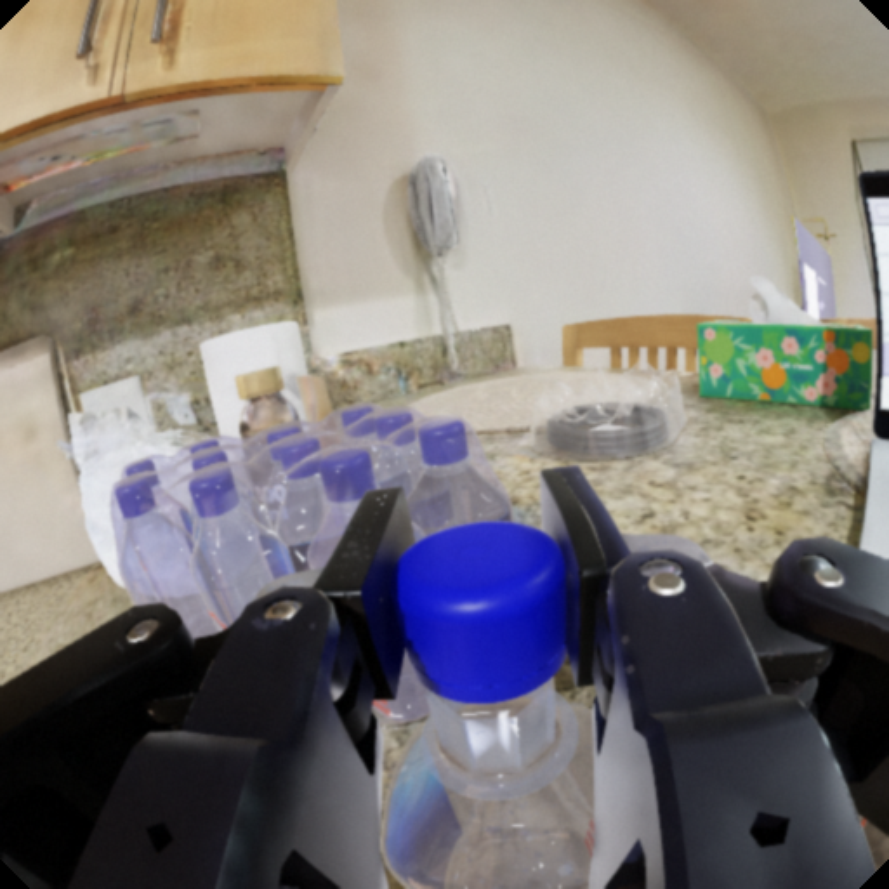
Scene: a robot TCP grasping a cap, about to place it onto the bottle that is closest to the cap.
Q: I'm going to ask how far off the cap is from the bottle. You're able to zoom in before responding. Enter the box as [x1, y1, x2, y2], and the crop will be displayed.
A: [330, 540, 580, 790]
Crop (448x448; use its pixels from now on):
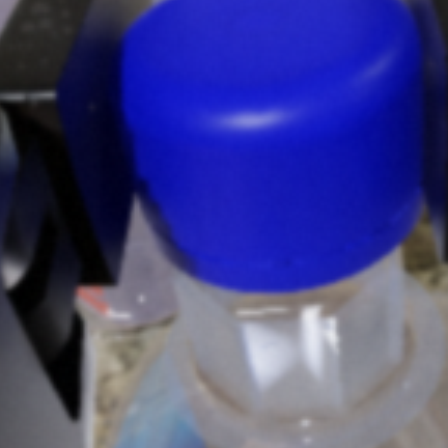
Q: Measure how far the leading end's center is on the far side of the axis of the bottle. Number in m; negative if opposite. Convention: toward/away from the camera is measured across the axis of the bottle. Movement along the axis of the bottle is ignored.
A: 0.0049
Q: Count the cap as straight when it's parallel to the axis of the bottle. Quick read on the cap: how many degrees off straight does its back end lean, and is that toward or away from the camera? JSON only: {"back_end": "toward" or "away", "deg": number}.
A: {"back_end": "away", "deg": 3}
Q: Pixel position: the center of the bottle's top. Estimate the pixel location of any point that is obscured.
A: (287, 243)
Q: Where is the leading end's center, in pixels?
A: (285, 191)
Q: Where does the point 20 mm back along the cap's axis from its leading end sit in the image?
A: (259, 26)
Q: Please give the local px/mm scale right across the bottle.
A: 10.1
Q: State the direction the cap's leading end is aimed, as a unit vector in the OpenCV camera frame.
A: [0.16, 0.96, 0.22]
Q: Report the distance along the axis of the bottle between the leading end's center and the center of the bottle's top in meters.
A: 0.0028 m
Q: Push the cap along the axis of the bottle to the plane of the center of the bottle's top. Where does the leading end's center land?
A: (287, 209)
